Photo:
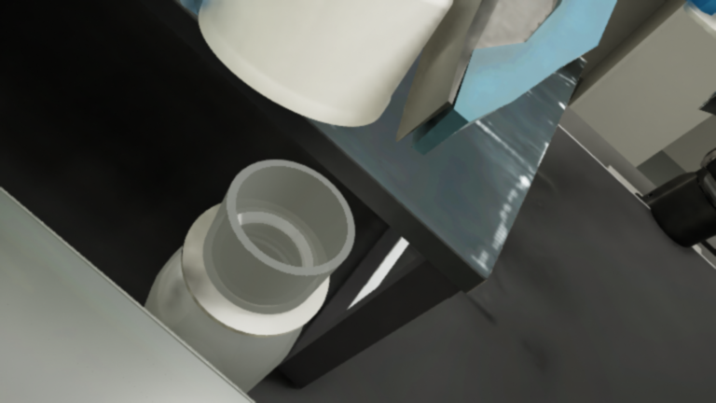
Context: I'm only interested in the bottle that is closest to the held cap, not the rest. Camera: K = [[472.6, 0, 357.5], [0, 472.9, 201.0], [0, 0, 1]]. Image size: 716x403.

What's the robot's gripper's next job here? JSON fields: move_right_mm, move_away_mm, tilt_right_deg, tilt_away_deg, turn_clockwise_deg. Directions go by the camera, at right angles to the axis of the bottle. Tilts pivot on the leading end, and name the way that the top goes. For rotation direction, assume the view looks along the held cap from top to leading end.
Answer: {"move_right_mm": 17.2, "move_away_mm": -6.5, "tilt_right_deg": 0, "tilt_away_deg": -9, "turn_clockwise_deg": 0}
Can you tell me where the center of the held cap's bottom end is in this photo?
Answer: [299, 57]
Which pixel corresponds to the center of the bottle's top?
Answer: [294, 213]
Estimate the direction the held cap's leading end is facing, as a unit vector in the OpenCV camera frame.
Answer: [-0.50, 0.65, 0.57]
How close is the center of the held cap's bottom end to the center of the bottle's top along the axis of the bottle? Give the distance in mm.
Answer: 36 mm
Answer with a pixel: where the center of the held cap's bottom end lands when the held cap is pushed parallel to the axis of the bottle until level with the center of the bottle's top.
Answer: [246, 163]
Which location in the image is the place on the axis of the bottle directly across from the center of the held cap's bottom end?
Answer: [361, 118]
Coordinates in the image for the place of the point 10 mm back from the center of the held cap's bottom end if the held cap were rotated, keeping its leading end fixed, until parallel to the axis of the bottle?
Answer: [318, 18]
